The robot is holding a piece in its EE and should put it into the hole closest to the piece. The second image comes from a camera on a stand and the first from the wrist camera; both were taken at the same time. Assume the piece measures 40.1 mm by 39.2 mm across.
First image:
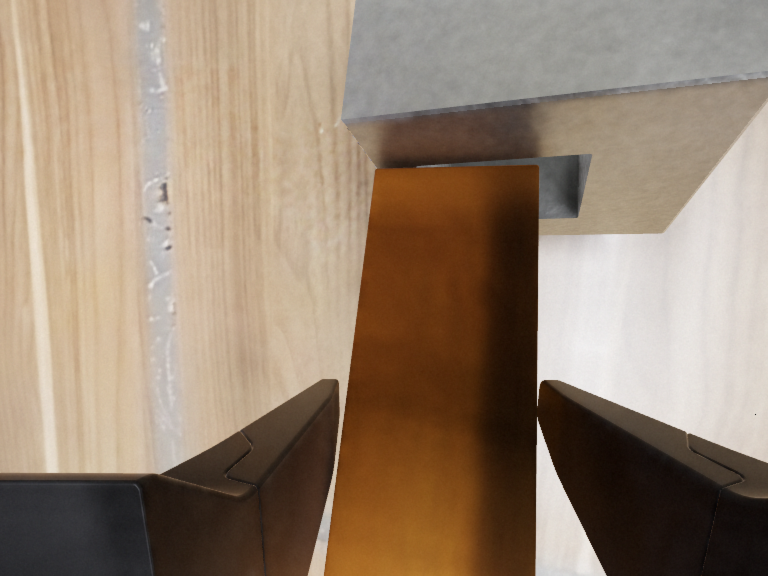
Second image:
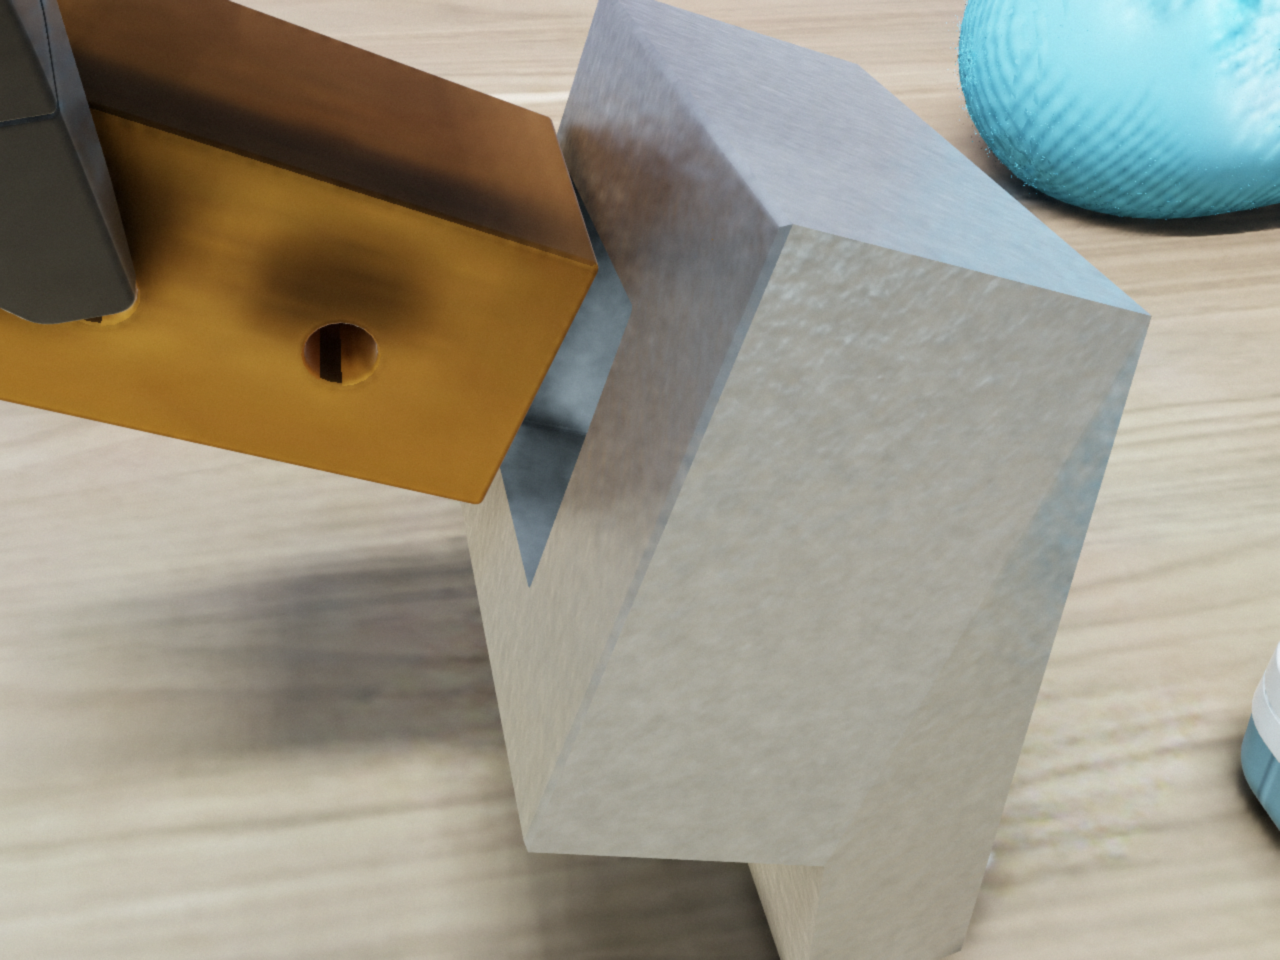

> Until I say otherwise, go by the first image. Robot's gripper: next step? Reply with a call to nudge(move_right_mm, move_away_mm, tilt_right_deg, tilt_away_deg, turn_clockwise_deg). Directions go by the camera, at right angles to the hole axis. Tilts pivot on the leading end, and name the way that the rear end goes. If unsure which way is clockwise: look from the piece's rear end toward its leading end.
nudge(12.8, 0.5, 0, 5, -6)
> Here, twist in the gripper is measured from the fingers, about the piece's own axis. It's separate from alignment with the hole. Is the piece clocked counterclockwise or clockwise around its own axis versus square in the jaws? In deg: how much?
12° counterclockwise
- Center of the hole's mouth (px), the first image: [504, 194]
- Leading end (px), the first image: [458, 202]
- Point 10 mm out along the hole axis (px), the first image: [503, 228]
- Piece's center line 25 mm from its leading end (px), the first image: [452, 286]
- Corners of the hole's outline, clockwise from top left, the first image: [415, 166], [592, 153], [578, 218], [446, 221]
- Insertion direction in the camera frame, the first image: [0.09, -0.98, 0.19]
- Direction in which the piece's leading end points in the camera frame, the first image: [0.11, -0.95, 0.28]
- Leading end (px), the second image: [518, 307]
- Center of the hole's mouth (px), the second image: [549, 371]
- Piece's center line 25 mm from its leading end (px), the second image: [339, 255]
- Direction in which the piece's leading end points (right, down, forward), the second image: [0.88, 0.21, 0.42]
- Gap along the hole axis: 3 mm
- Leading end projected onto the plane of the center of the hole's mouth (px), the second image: [538, 311]
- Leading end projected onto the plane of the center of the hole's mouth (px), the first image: [458, 193]
